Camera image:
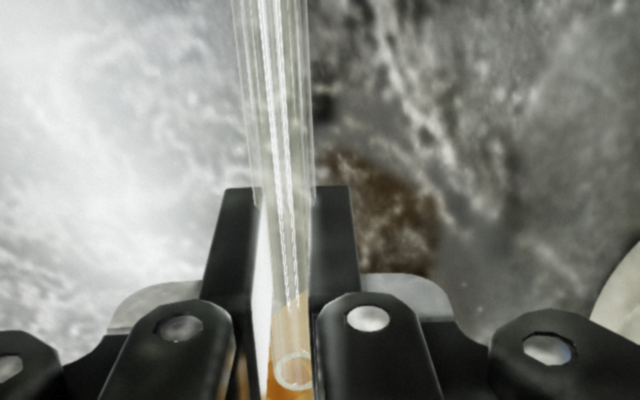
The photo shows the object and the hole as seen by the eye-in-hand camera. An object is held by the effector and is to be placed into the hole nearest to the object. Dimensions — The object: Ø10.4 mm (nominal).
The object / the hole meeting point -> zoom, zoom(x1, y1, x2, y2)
zoom(180, 220, 360, 400)
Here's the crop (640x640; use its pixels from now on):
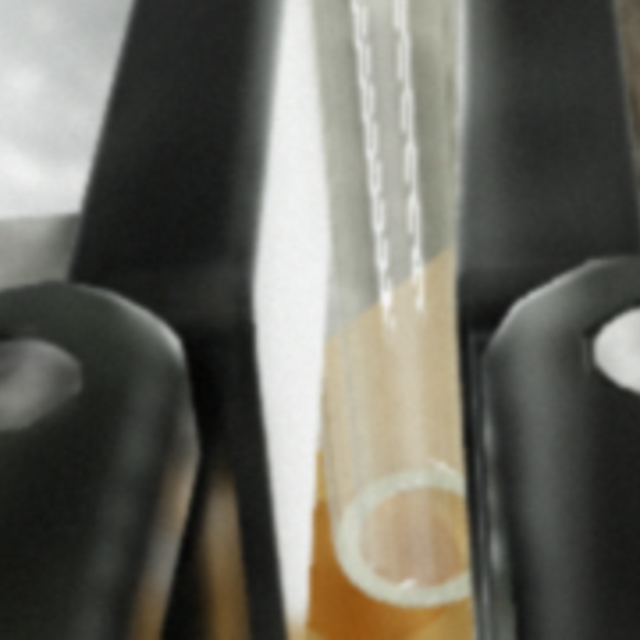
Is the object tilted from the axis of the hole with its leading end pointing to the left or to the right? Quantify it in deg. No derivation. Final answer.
5 degrees right
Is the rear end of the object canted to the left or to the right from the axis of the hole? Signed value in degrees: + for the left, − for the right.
5
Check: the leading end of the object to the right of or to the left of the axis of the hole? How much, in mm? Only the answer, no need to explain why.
3 mm right
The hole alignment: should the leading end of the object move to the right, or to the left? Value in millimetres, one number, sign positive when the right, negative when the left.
-3
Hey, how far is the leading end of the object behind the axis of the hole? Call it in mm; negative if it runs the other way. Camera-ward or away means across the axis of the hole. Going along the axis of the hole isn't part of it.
0
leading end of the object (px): [422, 538]
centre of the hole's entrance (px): [366, 565]
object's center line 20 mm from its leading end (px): [402, 289]
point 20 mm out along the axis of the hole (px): [372, 318]
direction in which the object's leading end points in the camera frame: [0.03, 0.82, 0.57]
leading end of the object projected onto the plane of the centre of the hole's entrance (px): [421, 563]
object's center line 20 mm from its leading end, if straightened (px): [434, 287]
